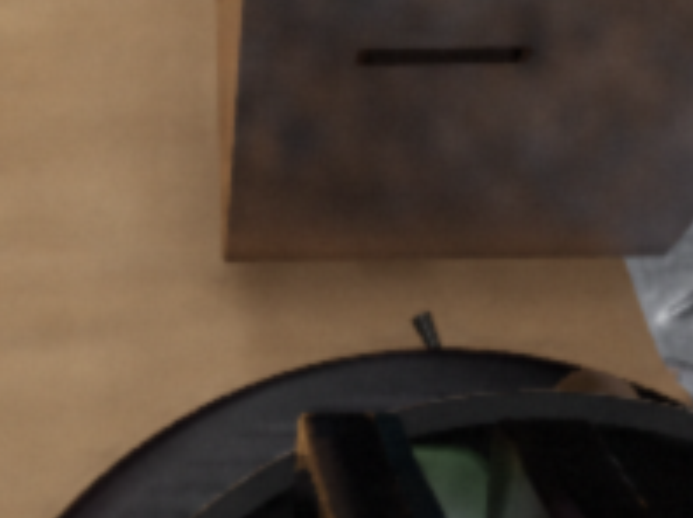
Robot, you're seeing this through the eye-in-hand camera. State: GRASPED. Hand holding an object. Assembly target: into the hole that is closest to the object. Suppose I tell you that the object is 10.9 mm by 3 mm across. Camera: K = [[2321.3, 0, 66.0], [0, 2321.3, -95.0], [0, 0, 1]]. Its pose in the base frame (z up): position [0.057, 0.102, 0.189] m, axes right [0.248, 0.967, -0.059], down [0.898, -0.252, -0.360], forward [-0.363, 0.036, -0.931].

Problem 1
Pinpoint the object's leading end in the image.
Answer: (426, 444)
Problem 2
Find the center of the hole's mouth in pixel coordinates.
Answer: (443, 56)
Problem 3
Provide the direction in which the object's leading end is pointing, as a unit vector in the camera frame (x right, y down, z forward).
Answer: [0.00, -0.98, 0.22]
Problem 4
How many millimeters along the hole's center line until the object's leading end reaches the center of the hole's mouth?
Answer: 27.9 mm
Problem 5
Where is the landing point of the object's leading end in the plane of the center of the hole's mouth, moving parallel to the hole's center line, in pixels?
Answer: (405, 77)
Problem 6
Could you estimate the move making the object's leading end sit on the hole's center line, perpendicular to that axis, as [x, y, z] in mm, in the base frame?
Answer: [0.6, 2.4, 5.2]
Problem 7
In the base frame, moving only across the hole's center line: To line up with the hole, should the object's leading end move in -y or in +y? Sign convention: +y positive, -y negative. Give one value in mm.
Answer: 2.4
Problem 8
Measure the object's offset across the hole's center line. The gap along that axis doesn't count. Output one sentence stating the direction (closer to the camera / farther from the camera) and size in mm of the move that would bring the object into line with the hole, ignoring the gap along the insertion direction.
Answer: Move it 5.0 mm closer to the camera.
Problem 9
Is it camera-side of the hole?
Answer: No.
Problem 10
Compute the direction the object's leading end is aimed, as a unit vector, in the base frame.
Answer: [-0.96, 0.25, 0.15]
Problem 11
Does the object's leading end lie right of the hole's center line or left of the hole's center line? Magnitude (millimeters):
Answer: left, 3.0 mm
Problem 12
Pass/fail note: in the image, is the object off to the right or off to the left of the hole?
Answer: Off to the left
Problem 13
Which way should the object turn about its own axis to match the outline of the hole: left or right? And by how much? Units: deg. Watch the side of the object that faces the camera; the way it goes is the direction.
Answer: left, 3 deg
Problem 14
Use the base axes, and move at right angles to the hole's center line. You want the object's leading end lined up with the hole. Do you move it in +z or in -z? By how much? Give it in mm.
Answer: +z, 5.2 mm
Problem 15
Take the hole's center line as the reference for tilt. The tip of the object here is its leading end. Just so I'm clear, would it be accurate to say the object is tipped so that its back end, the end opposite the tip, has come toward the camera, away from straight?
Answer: No
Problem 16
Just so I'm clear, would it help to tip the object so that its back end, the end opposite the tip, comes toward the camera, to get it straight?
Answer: Yes
